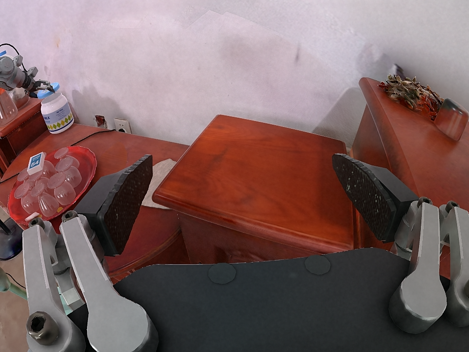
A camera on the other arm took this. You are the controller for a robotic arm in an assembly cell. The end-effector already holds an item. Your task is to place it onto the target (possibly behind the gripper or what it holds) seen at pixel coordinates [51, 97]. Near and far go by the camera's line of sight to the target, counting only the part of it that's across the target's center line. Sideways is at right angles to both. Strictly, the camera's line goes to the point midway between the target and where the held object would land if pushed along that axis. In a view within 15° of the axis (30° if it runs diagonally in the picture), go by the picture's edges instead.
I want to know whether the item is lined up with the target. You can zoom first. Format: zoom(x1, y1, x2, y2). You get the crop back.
zoom(0, 30, 100, 130)
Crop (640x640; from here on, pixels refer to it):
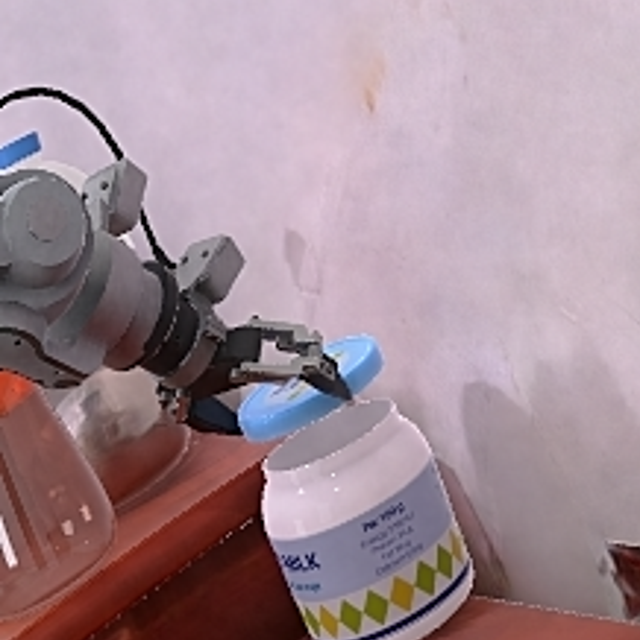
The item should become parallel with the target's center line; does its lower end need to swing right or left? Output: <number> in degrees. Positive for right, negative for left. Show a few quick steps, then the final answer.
Lower end at (313,396)
10 mm back along its center line: (309,384)
If it were straight, that would be at (309,384)
The difference has a component of 0.8 px left
At about 1.35 px/mm, that's 0.8 / 1.35 = 0.6 mm
Its upper end leans asin(0.6 / 10) = 3° that way, so its lower end points right
Answer: -3
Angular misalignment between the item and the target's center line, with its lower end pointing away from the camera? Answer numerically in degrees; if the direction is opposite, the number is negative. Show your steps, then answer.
If it were straight, the item would be seen about 77° from end-on
It's seen about 74° from end-on
Its upper end leans 77 - 74 = 3° towards the camera, so its lower end points away from the camera
Answer: 3
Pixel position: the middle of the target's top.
(328,434)
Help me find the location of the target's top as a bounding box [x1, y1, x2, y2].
[262, 398, 394, 473]
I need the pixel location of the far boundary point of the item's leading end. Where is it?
(306,376)
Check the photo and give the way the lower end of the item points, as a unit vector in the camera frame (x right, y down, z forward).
[-0.01, 0.66, 0.75]
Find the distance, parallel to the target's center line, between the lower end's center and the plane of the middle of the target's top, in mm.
31.8 mm
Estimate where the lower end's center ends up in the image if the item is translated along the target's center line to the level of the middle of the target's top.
(327,435)
